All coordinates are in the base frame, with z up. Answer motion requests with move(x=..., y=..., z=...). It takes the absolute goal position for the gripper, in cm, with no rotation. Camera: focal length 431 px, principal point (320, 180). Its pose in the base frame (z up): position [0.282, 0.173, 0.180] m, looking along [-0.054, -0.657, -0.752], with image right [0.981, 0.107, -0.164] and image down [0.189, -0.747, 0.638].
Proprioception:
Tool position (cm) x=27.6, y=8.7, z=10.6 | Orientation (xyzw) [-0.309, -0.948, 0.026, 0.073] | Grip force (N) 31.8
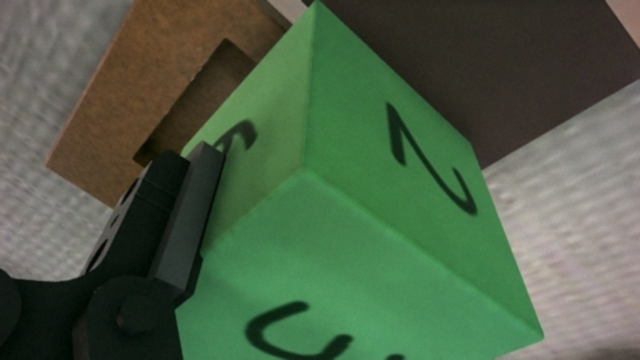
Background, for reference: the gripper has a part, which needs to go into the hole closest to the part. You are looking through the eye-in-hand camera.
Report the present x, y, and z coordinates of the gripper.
x=27.6, y=8.7, z=10.6
